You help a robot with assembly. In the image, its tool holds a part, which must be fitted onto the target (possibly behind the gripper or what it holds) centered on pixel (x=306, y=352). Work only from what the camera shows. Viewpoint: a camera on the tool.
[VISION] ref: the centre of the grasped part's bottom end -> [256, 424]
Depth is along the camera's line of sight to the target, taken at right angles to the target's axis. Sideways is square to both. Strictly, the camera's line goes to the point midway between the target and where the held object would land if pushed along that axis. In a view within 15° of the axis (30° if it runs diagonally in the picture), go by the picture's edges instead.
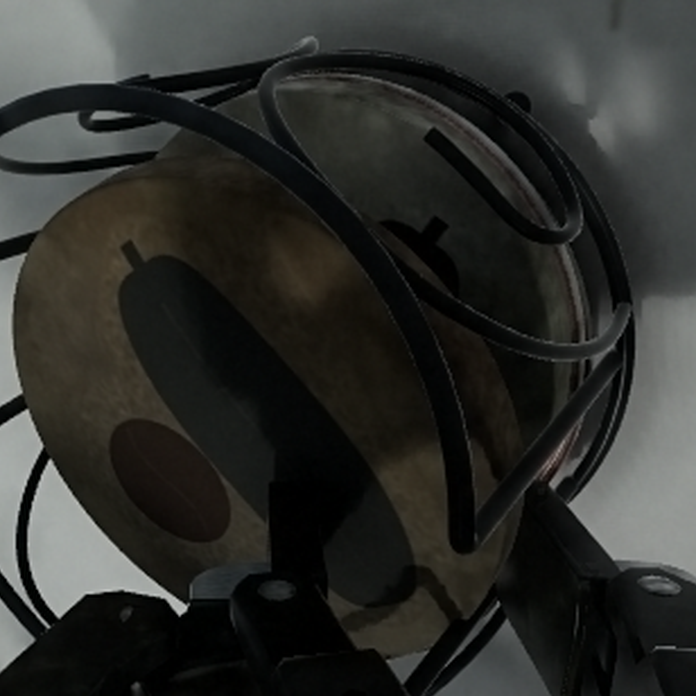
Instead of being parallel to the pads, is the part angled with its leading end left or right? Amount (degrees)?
Right, 33.1°
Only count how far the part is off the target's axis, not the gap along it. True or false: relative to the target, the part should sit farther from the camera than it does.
True
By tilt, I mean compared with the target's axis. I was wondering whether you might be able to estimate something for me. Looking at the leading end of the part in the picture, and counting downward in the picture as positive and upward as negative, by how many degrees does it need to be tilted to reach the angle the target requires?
+6.6°
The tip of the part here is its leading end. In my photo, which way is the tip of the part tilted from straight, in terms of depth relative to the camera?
Toward the camera
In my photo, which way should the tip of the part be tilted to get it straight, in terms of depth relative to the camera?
Away from the camera
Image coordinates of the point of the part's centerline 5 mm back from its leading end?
[241, 439]
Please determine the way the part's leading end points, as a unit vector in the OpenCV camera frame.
[0.54, -0.58, 0.61]
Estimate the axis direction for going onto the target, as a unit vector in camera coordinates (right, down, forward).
[0.57, -0.47, 0.68]
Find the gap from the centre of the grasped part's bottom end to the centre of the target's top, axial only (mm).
26 mm
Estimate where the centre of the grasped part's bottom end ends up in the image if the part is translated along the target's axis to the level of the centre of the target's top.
[325, 370]
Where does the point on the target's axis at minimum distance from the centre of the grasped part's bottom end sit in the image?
[235, 404]
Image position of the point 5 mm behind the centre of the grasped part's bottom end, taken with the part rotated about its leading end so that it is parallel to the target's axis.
[240, 436]
